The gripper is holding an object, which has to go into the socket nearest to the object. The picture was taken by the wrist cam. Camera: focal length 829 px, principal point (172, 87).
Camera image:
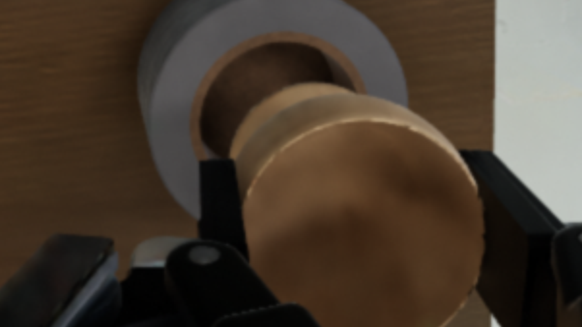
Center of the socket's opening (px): (280, 121)
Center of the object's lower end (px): (311, 163)
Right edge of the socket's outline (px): (359, 119)
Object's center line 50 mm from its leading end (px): (352, 227)
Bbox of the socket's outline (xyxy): [200, 41, 359, 197]
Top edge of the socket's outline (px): (283, 41)
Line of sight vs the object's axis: 16°
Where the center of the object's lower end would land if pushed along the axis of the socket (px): (279, 122)
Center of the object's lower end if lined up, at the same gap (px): (312, 162)
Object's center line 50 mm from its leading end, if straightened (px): (381, 255)
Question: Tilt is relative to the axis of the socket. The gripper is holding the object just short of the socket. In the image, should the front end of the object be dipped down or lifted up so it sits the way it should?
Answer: up
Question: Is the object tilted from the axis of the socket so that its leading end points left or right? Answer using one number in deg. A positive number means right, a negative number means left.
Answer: 7
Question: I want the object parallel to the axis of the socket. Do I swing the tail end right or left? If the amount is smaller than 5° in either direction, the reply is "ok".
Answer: Right
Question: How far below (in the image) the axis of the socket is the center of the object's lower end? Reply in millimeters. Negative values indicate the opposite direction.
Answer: 0.1
